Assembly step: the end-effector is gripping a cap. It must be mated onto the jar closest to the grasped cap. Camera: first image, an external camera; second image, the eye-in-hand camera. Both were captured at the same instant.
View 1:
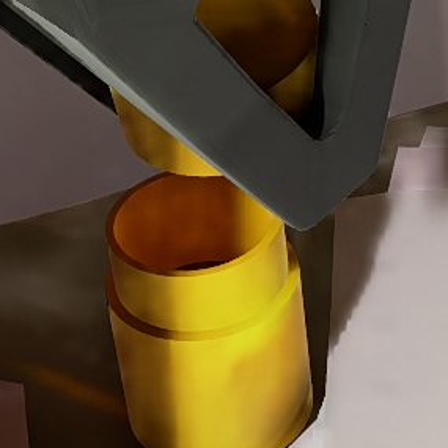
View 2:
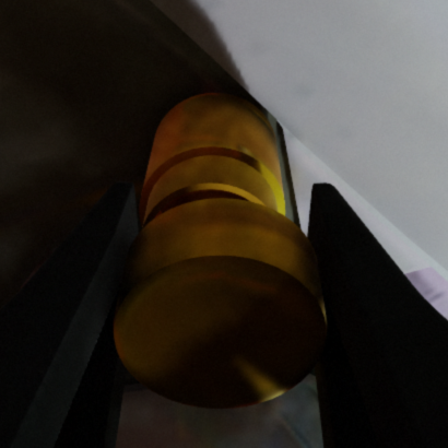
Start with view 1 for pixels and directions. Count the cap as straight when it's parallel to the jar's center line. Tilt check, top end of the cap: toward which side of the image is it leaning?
Left
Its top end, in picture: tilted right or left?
left
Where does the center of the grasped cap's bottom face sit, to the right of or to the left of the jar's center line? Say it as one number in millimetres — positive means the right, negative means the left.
6.6
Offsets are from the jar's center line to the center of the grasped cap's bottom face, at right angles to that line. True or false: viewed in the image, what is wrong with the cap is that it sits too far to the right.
True
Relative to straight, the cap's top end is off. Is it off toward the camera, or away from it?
toward
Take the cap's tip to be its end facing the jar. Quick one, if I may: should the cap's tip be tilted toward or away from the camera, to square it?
Toward
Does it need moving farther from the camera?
No.
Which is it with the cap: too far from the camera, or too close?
Too far from the camera, 2.2 mm.
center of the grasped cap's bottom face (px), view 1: (226, 103)
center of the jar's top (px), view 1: (193, 219)
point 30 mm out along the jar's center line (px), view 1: (166, 36)
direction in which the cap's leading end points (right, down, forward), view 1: [0.25, 0.70, 0.67]
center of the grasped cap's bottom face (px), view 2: (221, 276)
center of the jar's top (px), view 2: (210, 245)
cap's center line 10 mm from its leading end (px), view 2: (220, 332)
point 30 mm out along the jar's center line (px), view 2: (204, 384)
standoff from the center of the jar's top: 16.8 mm
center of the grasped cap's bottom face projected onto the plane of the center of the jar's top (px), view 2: (222, 212)
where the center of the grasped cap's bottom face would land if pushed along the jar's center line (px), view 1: (239, 203)
